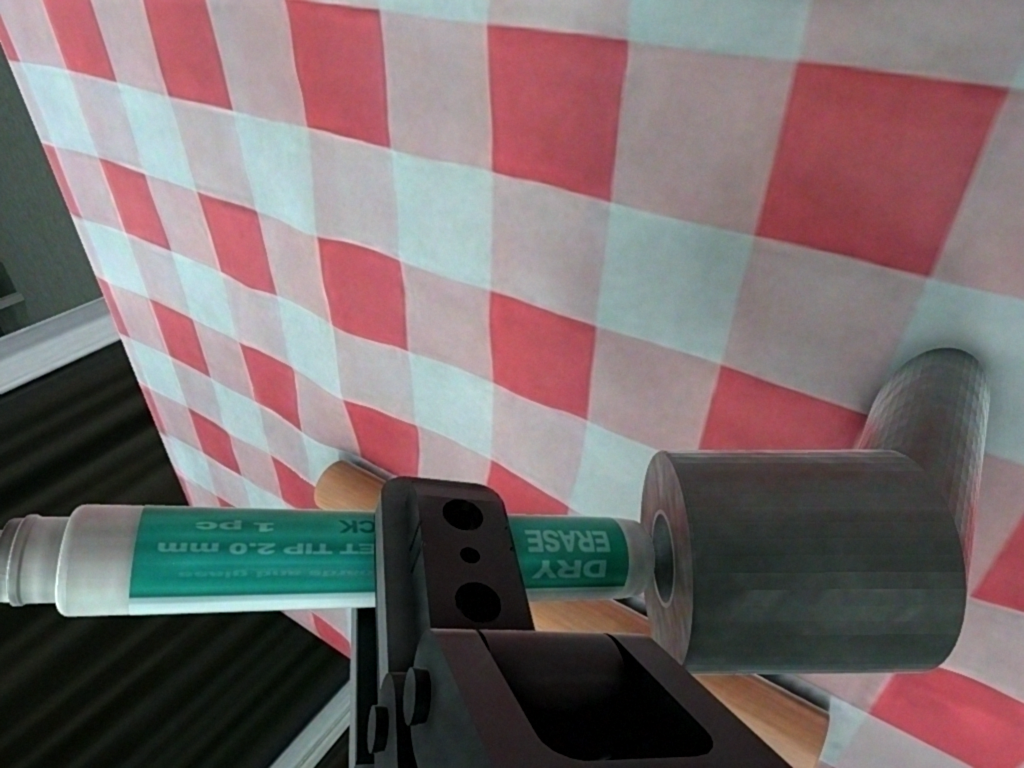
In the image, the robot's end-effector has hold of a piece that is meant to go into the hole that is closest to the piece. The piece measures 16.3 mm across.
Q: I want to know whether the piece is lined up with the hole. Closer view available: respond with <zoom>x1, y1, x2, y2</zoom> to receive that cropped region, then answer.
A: <zoom>460, 420, 710, 670</zoom>
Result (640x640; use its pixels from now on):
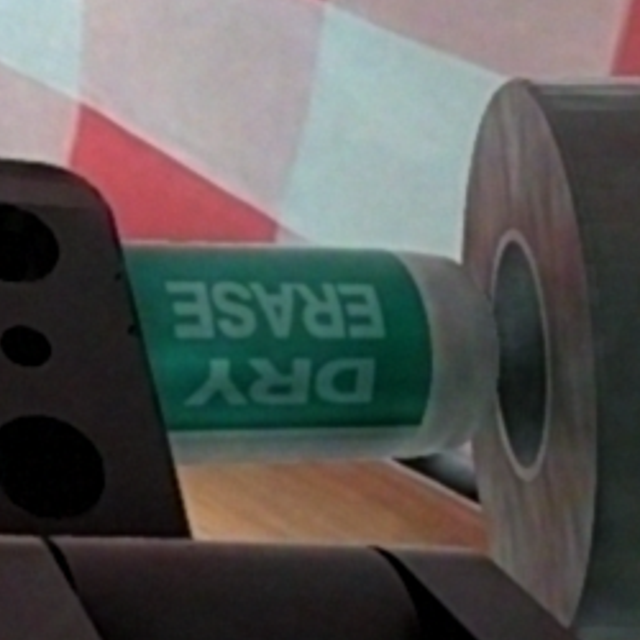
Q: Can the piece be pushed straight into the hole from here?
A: No. Tilt the piece's back end 22° further from the camera, pivoting on its leading end. Shift the piece 4.6 mm nearer to the camera. Then push it straight in.
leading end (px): (450, 351)
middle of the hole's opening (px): (517, 352)
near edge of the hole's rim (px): (545, 352)
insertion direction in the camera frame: [1.00, 0.00, 0.02]
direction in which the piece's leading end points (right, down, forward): [0.92, 0.10, 0.39]
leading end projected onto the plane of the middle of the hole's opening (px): (504, 350)
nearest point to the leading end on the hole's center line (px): (461, 353)
